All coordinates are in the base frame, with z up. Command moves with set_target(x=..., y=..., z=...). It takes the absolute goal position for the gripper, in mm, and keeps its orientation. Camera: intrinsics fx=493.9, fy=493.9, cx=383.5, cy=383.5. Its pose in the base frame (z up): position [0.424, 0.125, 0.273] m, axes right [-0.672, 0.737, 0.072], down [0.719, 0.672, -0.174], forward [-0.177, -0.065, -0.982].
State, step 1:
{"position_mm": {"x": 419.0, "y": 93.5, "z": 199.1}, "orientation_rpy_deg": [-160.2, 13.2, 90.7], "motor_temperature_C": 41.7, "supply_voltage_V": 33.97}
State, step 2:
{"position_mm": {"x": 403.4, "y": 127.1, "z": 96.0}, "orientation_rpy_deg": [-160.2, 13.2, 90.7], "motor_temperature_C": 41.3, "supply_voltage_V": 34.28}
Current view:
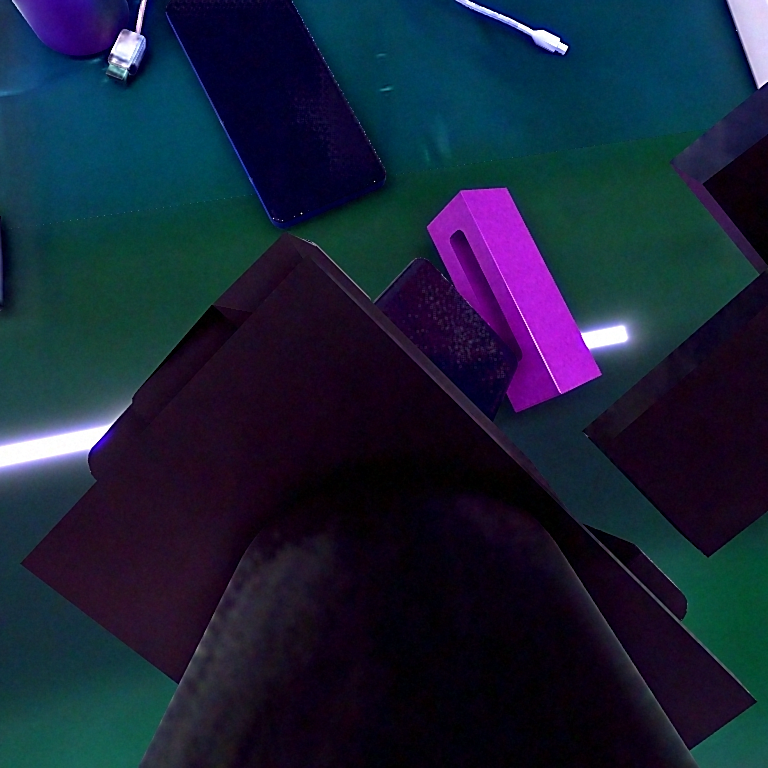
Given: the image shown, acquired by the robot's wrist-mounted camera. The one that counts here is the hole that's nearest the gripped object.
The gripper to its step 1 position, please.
set_target(x=419.0, y=93.5, z=199.1)

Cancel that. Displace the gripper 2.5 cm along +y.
set_target(x=403.4, y=152.1, z=96.0)

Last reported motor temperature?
41.3 C

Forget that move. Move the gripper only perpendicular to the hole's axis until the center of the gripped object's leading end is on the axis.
set_target(x=401.9, y=121.5, z=94.3)
